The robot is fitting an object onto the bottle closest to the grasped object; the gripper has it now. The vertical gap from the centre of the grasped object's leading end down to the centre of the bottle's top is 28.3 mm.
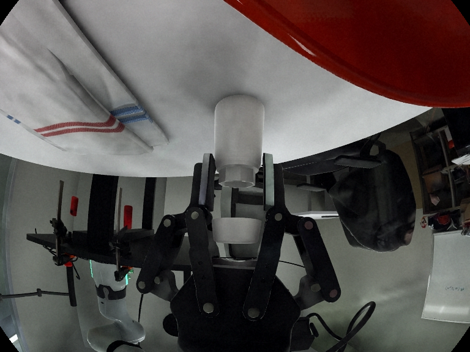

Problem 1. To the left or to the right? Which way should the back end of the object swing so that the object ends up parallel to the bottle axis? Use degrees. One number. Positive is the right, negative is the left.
0
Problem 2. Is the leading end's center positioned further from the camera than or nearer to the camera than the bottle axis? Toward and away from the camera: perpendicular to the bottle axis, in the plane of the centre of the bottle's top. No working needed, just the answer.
nearer
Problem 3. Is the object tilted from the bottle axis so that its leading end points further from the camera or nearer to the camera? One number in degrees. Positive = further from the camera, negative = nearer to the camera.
7
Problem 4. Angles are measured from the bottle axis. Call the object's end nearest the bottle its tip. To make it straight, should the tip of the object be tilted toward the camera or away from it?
The tip should be tilted 7° toward the camera.
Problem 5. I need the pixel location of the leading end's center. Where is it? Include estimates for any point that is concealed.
(236, 221)
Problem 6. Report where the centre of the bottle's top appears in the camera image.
(237, 184)
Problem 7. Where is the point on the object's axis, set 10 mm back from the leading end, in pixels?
(236, 236)
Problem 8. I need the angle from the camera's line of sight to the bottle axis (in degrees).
78°
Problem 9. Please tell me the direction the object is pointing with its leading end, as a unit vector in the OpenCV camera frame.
[0.03, -0.93, 0.37]
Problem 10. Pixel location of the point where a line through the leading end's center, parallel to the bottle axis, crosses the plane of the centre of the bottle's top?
(237, 179)
